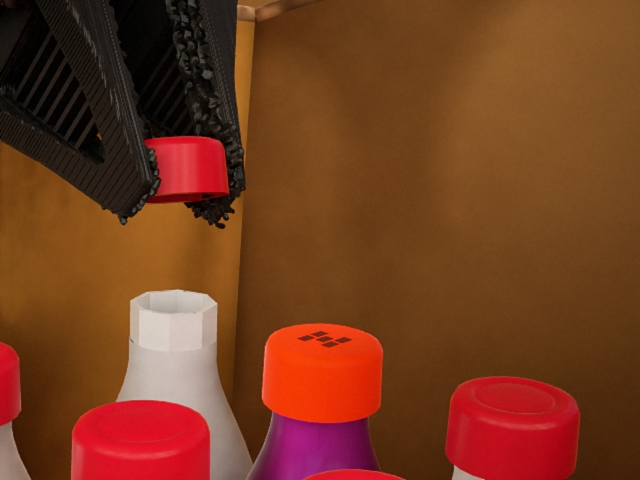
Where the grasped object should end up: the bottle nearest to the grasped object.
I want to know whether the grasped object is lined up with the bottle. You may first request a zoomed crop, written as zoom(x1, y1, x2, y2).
zoom(40, 130, 320, 410)
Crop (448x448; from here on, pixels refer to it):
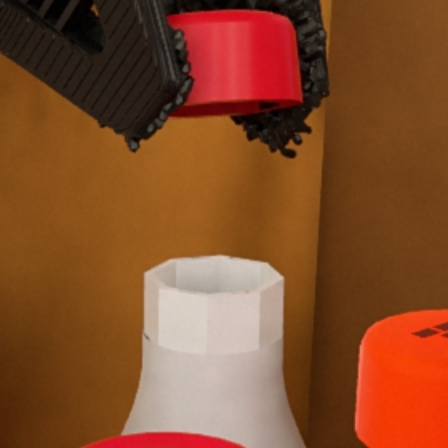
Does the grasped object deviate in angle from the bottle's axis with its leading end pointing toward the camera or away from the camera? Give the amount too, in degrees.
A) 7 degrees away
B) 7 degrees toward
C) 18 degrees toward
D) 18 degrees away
C
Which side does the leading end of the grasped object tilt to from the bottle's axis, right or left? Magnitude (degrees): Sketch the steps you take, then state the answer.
Leading end at (215, 109)
10 mm back along its center line: (210, 50)
If it were straight, that would be at (216, 50)
The difference has a component of 5.8 px left
At about 6.04 px/mm, that's 5.8 / 6.04 = 1.0 mm
Its rear end leans asin(1.0 / 10) = 6° that way, so its leading end points right
=> 6 degrees right
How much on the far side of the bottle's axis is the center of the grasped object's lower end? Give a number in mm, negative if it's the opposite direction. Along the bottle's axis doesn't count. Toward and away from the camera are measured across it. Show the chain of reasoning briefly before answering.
Leading end at (215, 109), bottle at (214, 275)
Gap along the axis ≈ 31.1 mm
Pushed straight on, it lands at (211, 286)
Its miss has a component of 11.1 px toward the camera
Scale that way ≈ 1.75 px/mm
Offset = 11.1 / 1.75 = 6.3 mm
=> -6.3
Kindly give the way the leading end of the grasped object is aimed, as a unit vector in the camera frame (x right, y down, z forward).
[0.08, 1.00, -0.05]
